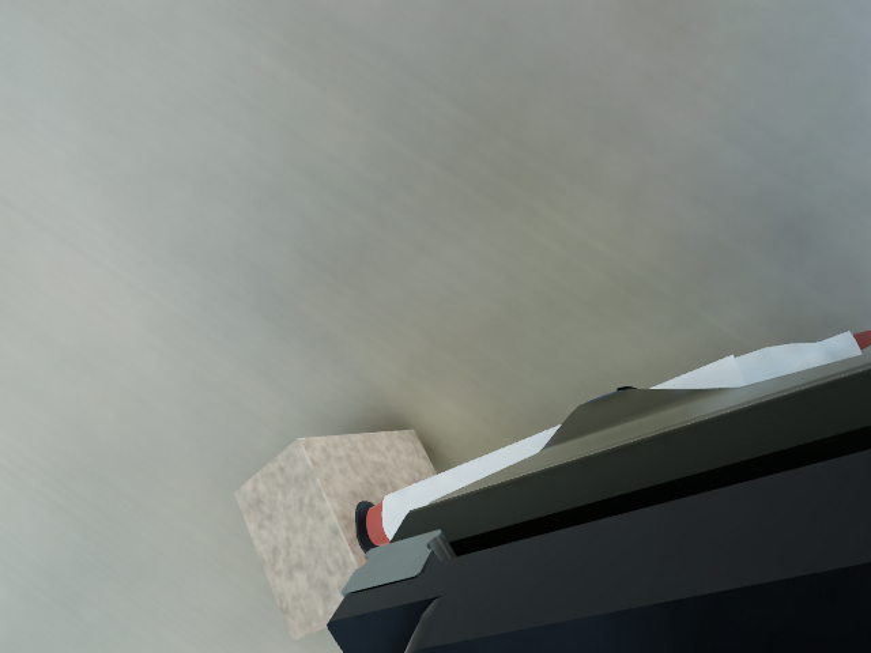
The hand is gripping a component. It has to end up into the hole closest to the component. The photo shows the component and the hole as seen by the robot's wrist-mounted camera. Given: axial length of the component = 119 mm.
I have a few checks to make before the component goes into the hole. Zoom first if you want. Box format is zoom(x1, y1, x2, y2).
zoom(290, 470, 430, 610)
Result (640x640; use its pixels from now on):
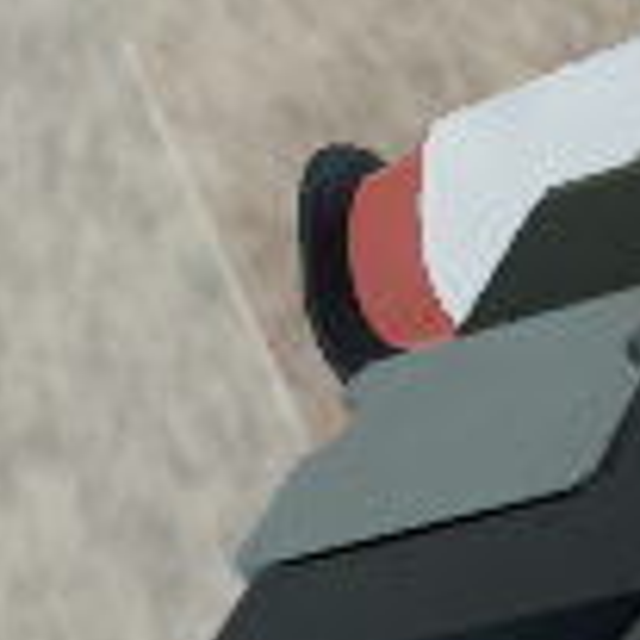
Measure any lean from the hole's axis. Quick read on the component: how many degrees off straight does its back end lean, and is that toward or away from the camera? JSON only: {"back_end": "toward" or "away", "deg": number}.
{"back_end": "away", "deg": 3}
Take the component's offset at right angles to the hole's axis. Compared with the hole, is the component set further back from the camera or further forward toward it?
Further forward
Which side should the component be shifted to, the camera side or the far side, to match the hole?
The far side, 6 mm.
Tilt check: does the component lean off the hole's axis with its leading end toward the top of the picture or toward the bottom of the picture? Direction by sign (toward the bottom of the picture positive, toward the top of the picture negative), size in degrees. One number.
-12
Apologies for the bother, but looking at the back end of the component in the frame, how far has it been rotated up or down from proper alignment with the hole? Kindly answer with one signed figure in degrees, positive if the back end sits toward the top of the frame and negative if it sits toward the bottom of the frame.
-12°
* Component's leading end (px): [392, 269]
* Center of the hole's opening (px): [398, 287]
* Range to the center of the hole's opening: 19.0 cm
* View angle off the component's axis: 57 degrees
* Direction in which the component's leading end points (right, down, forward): [-0.83, 0.42, 0.38]
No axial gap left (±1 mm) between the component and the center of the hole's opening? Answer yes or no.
No
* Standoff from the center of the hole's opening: 5 mm
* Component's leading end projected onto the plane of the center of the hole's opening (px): [331, 312]
